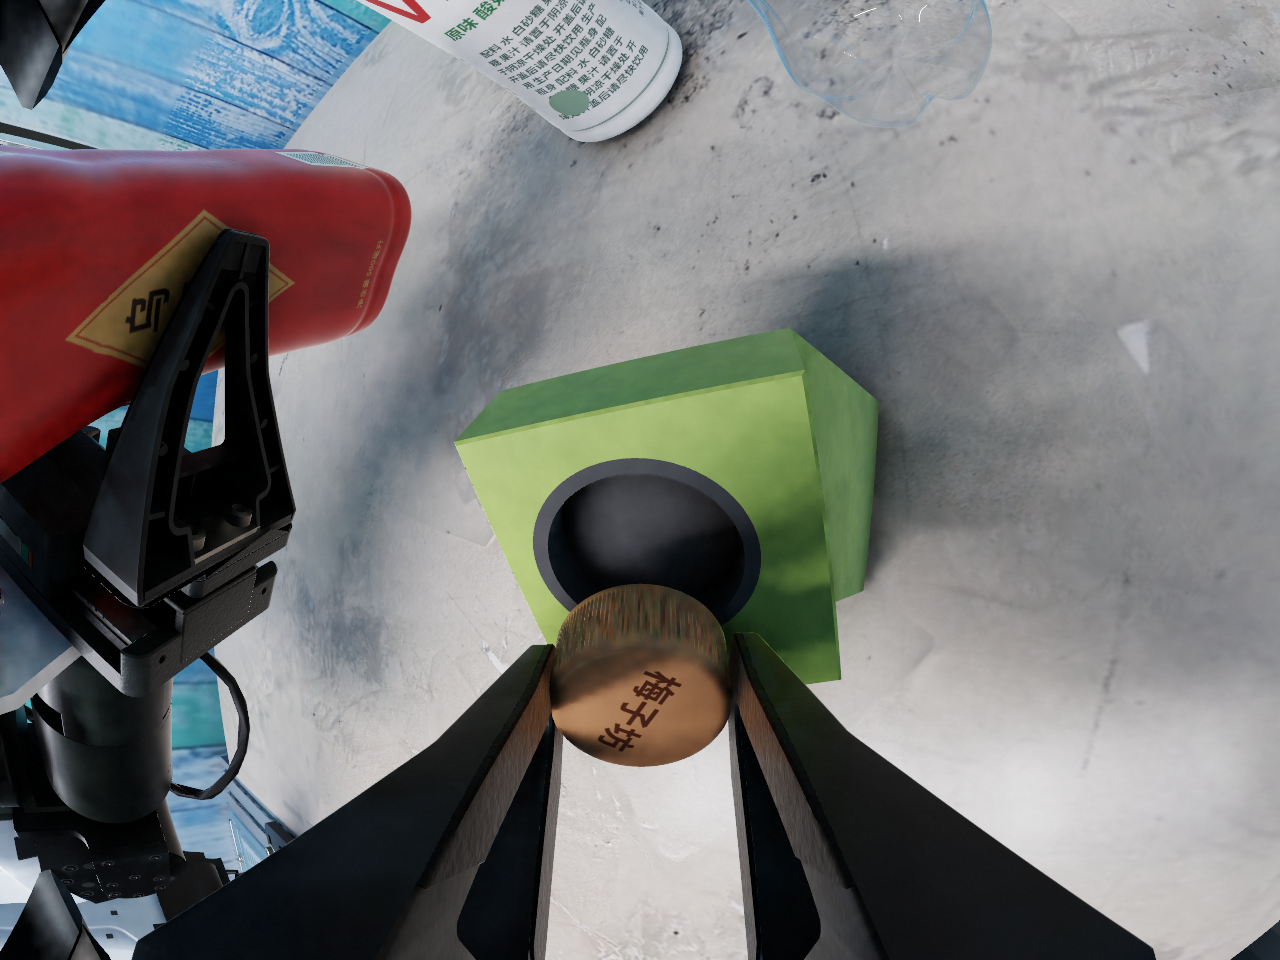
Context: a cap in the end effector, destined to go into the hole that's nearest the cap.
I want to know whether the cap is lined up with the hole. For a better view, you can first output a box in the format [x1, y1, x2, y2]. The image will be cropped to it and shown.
[440, 400, 930, 890]
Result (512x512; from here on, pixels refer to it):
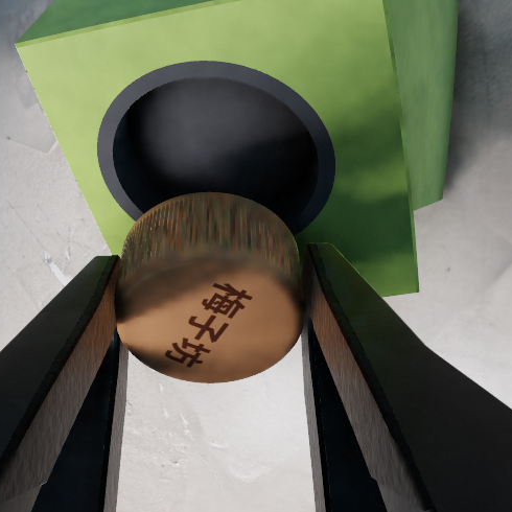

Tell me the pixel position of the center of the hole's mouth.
(213, 168)

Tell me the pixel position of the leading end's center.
(210, 264)

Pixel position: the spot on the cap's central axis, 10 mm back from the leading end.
(209, 304)

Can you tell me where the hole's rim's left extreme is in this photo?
(112, 147)

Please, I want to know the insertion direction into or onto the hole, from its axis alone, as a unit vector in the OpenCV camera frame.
[0.14, -0.49, 0.86]

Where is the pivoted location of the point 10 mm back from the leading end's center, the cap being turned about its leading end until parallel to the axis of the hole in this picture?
(201, 308)

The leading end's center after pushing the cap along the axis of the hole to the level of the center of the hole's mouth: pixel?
(213, 246)

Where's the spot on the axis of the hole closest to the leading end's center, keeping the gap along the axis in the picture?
(209, 185)

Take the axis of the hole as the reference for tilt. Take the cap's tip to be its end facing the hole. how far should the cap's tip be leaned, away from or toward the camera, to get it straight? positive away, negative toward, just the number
-7.6°

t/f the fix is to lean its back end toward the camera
false

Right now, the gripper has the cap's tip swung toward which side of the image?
Left

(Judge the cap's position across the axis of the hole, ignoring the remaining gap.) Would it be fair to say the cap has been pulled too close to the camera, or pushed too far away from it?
pushed

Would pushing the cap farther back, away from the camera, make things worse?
Yes
